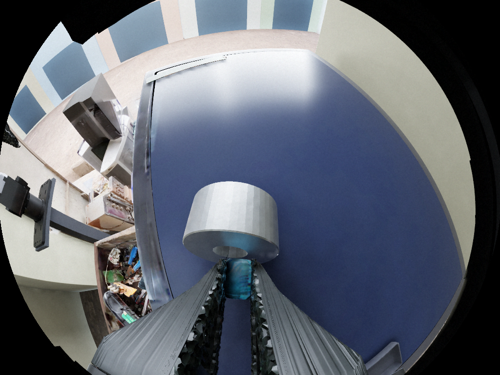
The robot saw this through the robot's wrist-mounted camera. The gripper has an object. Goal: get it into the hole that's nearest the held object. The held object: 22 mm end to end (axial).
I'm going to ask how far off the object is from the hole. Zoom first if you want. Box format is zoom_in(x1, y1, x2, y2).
zoom_in(180, 200, 300, 320)
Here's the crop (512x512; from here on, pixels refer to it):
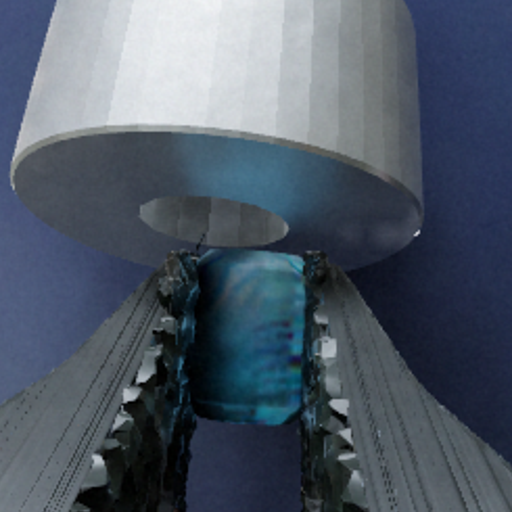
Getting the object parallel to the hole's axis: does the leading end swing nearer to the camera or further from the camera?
further
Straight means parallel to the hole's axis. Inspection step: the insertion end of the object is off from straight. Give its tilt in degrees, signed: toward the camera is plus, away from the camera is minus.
11°
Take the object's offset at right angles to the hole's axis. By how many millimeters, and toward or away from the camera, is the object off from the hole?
3.6 mm toward the camera.
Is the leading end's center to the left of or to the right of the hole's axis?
right
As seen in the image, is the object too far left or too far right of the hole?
Too far right
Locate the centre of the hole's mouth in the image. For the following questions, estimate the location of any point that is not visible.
(213, 223)
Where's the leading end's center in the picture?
(255, 255)
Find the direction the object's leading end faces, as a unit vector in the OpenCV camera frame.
[0.06, -0.87, 0.50]
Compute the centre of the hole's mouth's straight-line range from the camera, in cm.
10.5 cm
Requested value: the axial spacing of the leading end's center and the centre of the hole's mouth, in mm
5.2
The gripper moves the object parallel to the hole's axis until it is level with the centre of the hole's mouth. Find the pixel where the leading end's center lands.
(258, 219)
